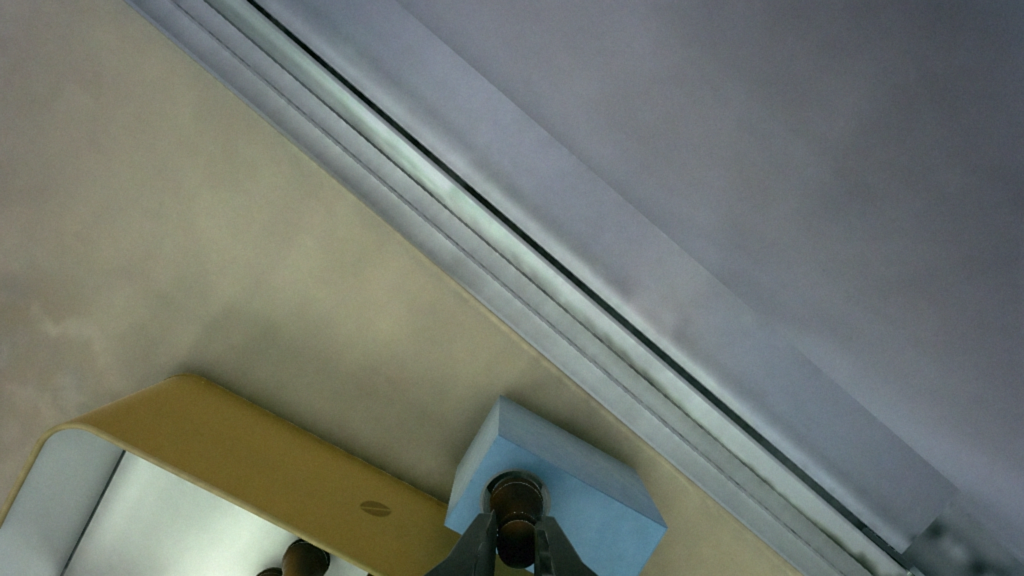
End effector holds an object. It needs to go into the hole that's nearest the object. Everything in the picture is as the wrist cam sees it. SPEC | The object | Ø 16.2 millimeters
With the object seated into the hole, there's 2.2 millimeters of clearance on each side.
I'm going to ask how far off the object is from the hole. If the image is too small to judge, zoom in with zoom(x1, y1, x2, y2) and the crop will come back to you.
zoom(440, 386, 630, 576)
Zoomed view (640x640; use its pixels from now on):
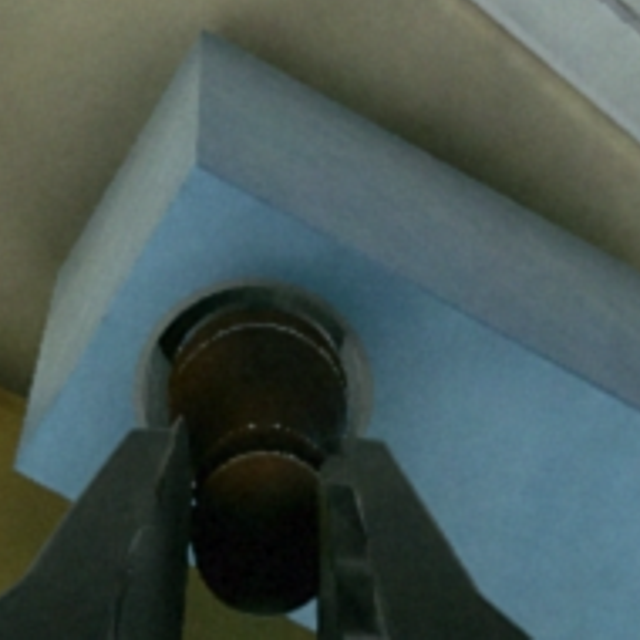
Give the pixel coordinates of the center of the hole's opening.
[253, 393]
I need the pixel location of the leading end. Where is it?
[256, 377]
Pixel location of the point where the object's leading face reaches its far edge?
[259, 460]
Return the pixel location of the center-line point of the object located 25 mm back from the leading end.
[266, 544]
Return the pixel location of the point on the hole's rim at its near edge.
[249, 285]
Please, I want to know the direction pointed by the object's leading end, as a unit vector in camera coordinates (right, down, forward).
[-0.02, -0.09, 1.00]
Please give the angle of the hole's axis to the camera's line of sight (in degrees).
28°
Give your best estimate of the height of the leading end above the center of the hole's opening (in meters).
0.0017 m
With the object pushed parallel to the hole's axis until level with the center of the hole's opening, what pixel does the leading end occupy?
[256, 368]
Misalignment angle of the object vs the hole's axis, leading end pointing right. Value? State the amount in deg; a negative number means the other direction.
-1
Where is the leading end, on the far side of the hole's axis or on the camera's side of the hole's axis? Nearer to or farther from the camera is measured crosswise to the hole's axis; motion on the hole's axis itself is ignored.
camera's side
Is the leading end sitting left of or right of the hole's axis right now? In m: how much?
right, 0.0003 m
